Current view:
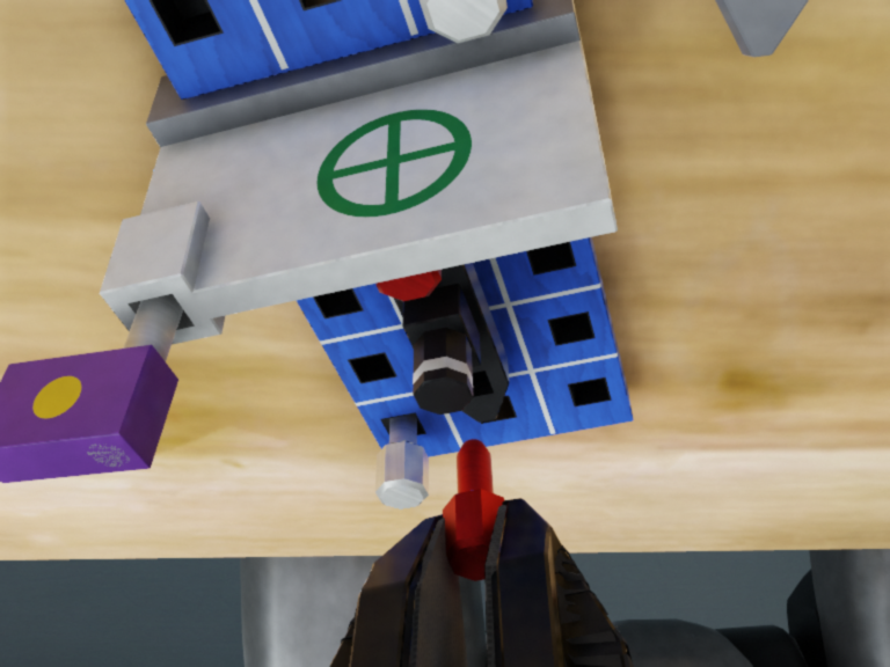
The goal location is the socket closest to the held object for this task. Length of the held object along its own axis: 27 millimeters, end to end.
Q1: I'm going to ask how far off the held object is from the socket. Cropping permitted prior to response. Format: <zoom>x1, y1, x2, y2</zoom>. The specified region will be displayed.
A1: <zoom>230, 207, 690, 667</zoom>
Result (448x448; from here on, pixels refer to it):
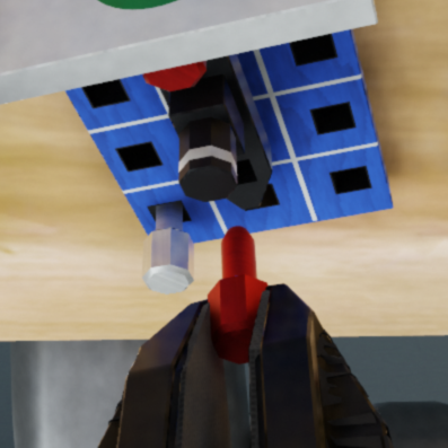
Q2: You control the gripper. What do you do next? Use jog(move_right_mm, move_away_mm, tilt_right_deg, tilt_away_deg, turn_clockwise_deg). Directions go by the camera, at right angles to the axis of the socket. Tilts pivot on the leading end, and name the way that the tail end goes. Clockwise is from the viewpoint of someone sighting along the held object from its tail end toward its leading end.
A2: jog(0.2, 8.0, 0, 9, 0)
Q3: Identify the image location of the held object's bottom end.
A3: [237, 232]
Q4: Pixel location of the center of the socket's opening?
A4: [236, 173]
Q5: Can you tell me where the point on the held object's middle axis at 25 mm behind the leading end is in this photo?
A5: [242, 337]
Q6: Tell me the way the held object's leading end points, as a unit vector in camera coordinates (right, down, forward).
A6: [-0.01, -0.63, 0.78]
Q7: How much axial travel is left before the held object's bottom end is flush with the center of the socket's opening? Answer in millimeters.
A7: 21 mm
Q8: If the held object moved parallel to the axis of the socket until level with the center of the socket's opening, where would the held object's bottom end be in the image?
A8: [234, 148]
